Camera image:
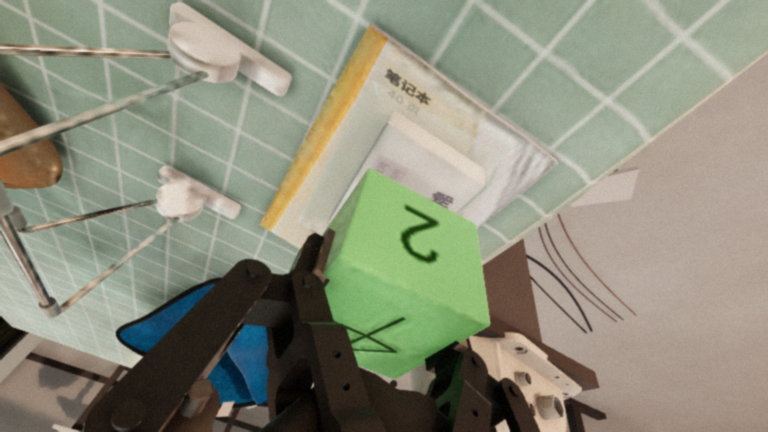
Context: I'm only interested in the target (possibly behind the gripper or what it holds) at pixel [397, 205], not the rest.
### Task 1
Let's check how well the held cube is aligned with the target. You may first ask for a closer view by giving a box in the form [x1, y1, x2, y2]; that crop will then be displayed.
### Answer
[170, 12, 590, 432]
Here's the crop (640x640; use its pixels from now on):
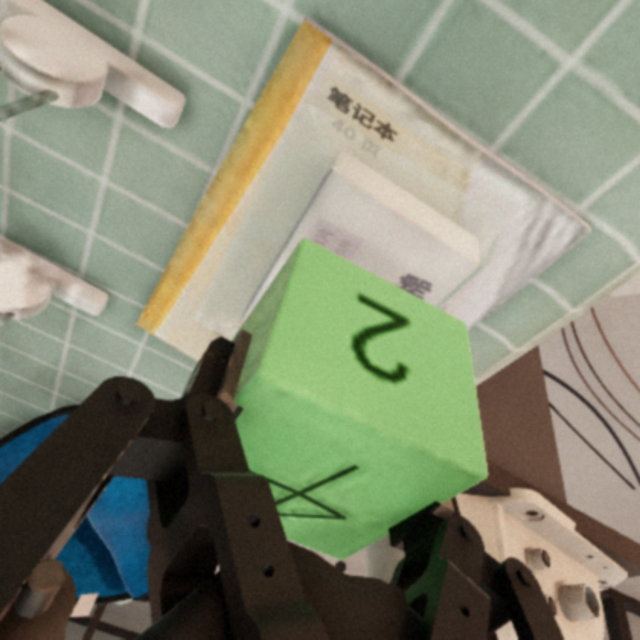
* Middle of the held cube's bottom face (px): (335, 339)
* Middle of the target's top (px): (346, 295)
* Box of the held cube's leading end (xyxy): [221, 227, 467, 421]
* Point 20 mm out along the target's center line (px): (339, 325)
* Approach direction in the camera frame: [0.18, -0.68, 0.71]
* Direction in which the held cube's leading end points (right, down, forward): [0.13, -0.63, 0.77]
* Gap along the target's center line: 0.040 m
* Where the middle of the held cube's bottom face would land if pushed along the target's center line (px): (350, 276)
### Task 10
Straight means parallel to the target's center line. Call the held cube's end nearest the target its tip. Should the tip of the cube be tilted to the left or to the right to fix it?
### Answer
The tip should be tilted to the right.
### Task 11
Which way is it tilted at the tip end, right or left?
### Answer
left
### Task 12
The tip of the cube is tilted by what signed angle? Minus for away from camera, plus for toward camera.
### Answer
-5°
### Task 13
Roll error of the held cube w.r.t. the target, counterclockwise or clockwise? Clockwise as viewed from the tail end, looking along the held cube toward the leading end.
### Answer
Clockwise
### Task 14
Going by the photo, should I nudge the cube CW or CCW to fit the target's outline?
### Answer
Nudge it 3° CCW.
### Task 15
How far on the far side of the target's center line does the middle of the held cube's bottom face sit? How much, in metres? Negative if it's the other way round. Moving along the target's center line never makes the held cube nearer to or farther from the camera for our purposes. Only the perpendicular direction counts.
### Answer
-0.012
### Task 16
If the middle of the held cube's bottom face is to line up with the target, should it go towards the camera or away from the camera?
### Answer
Away
